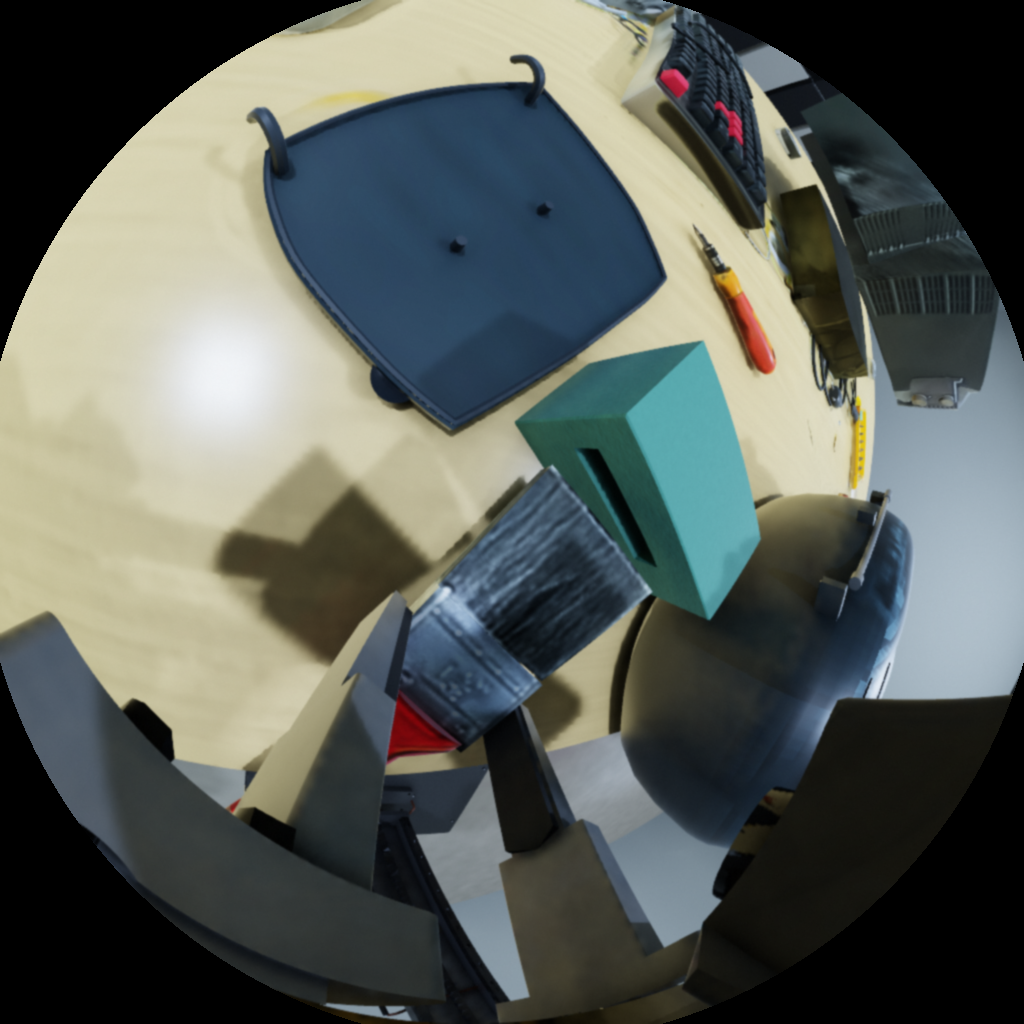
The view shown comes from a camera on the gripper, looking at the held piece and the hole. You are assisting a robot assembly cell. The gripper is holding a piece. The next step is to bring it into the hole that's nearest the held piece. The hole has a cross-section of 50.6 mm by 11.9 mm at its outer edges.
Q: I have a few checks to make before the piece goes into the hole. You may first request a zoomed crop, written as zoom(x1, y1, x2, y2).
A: zoom(270, 310, 790, 830)
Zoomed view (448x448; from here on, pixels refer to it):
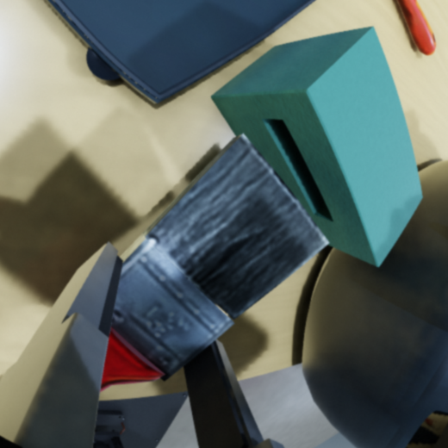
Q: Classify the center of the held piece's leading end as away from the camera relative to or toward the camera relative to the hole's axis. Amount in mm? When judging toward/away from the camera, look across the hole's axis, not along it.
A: 10 mm toward
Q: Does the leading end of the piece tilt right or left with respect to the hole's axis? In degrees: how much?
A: 0.7° right
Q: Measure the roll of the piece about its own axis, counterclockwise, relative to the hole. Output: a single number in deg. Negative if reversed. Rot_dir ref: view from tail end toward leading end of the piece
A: 17.6
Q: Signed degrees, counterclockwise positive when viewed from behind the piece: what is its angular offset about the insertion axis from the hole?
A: +17.6
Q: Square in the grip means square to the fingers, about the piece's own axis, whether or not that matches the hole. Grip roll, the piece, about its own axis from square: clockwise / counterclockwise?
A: counterclockwise
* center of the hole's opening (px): x=301, y=174
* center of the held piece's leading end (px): x=284, y=191
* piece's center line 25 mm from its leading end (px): x=231, y=244
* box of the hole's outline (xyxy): [261, 118, 334, 222]
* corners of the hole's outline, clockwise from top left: x=261, y=118, x=283, y=119, x=334, y=222, x=313, y=214
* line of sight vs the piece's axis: 68.9°
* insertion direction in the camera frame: [0.71, -0.66, 0.25]
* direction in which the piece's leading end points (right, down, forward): [0.72, -0.66, 0.23]
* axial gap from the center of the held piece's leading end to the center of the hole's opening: 14 mm
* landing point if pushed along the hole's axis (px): x=309, y=164
